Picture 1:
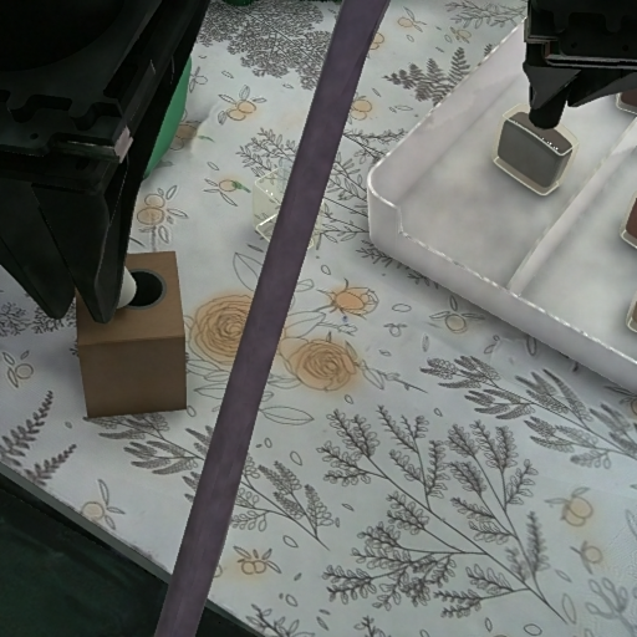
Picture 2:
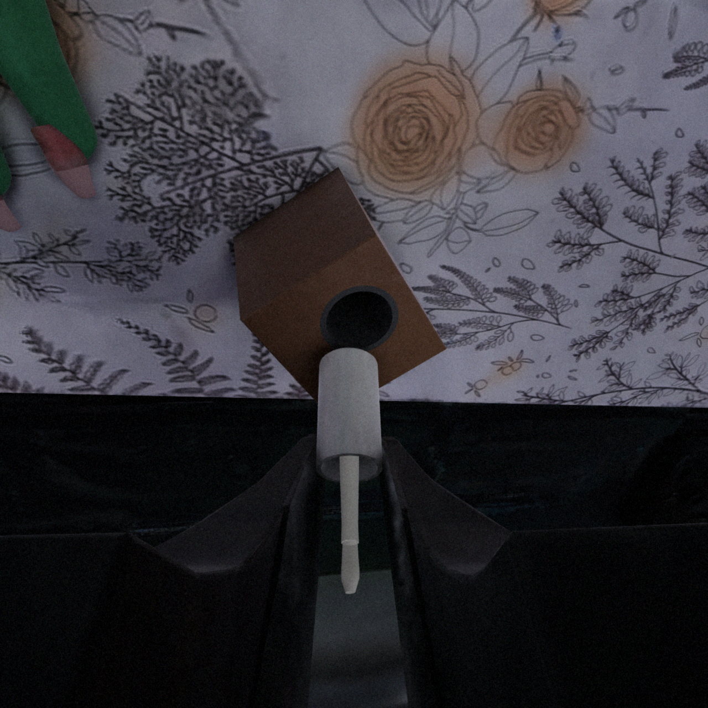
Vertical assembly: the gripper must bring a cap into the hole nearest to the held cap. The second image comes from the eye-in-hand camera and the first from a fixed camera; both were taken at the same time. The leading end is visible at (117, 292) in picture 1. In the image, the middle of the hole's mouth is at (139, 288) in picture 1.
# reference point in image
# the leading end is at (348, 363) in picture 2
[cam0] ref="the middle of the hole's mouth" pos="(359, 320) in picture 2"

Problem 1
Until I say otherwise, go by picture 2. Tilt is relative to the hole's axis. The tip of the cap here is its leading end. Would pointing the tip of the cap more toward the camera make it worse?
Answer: Yes

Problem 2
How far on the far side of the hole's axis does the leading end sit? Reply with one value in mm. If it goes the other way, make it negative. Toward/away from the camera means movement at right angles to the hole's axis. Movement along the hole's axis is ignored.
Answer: 7.7

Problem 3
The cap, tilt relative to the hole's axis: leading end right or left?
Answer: right

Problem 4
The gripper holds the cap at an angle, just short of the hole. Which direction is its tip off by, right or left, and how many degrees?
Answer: Right, 14.5 degrees

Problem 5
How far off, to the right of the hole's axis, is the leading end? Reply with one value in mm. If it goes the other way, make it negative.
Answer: -6.6

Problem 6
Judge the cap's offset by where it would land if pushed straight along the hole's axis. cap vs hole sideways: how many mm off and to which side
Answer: 6.6 mm, left
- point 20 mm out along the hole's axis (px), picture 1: (137, 254)
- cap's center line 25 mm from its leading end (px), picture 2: (349, 448)
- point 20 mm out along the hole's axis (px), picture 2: (377, 366)
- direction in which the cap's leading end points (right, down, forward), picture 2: [-0.01, -0.79, 0.62]
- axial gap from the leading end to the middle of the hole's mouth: 5.9 mm
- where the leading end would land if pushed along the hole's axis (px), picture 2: (344, 350)
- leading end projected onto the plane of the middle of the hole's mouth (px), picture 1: (118, 302)

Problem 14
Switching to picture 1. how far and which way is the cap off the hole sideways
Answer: 8.3 mm left

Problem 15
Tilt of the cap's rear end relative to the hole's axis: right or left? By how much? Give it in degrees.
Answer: 16.9 degrees left

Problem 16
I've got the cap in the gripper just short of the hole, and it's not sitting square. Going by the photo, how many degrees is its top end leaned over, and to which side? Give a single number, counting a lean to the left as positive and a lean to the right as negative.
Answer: 16.9°
